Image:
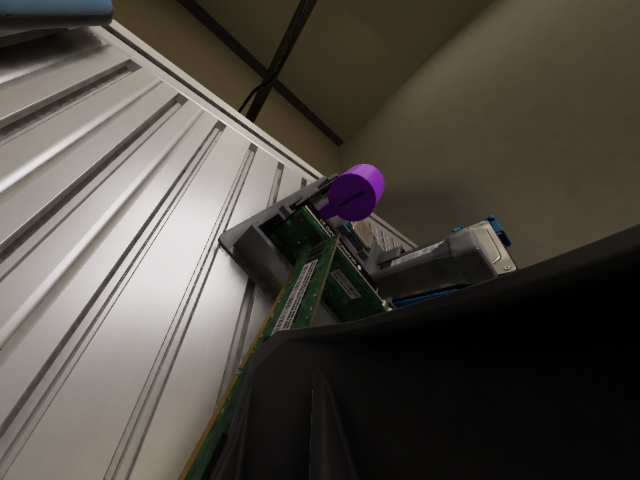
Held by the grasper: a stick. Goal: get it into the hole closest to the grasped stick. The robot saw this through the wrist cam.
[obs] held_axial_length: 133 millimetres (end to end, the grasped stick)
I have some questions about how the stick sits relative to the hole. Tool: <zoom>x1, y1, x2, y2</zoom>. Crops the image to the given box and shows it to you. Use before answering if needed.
<zoom>210, 120, 420, 330</zoom>
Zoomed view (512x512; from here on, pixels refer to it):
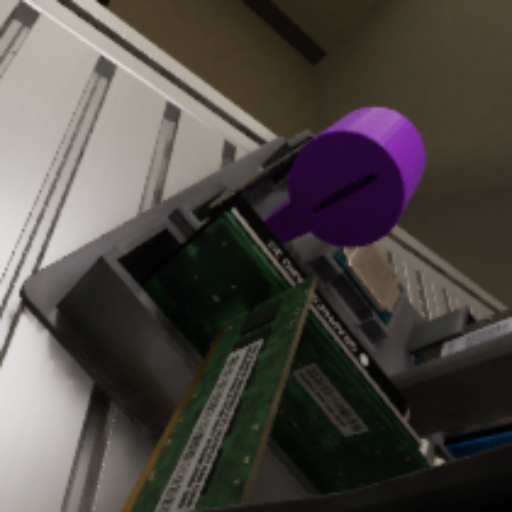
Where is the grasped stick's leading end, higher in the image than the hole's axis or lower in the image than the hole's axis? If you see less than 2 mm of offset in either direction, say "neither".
higher
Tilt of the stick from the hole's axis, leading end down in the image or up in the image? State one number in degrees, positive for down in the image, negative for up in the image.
-1
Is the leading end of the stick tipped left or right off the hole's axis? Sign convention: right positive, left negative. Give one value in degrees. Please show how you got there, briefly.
Leading end at (267,302)
50 mm back along its center line: (193,468)
If it were straight, that would be at (146,448)
The difference has a component of 47.7 px right
At about 5.2 px/mm, that's 47.7 / 5.2 = 9.2 mm
Its rear end leans asin(9.2 / 50) = 11° that way, so its leading end points left
Answer: -11
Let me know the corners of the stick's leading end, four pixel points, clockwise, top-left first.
(223,322), (314,275), (317,279), (226,326)
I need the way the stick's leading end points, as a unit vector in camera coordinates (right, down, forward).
[0.25, -0.55, 0.79]
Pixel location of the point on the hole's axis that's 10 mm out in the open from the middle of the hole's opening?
(335,201)
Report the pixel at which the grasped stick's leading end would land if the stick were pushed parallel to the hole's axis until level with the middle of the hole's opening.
(361,189)
